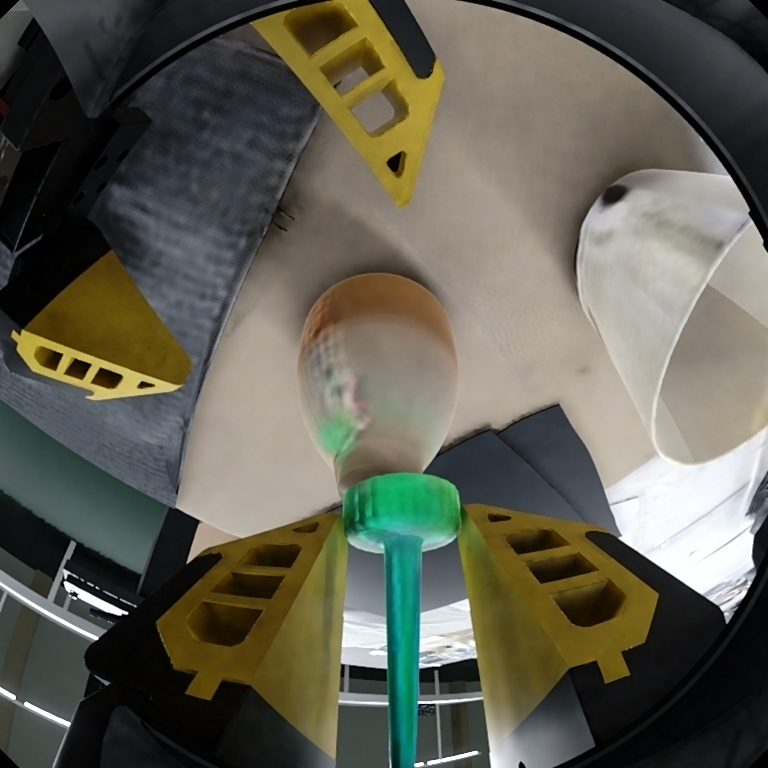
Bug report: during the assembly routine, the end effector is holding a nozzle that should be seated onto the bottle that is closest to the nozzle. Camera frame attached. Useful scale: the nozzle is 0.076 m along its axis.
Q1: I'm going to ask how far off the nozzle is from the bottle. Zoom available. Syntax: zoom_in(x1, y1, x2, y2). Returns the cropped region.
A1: zoom_in(260, 318, 710, 768)
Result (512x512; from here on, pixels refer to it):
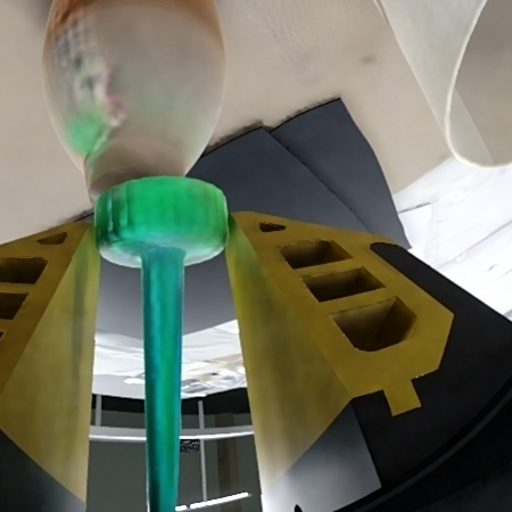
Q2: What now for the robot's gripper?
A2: Swing the nozzle's tail end 10 degrees to the near side, pivoting on its leading end. Move the nozzle 6 mm left and 2 mm to the far side. Then push it straight on.
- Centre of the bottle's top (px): x=135, y=197
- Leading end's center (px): x=160, y=204
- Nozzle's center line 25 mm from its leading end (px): x=164, y=304
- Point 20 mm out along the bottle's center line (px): x=135, y=266
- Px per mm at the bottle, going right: 3.9
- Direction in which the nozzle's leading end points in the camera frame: [-0.02, -0.74, 0.67]
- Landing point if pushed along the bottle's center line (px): x=159, y=190
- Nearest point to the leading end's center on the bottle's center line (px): x=135, y=210
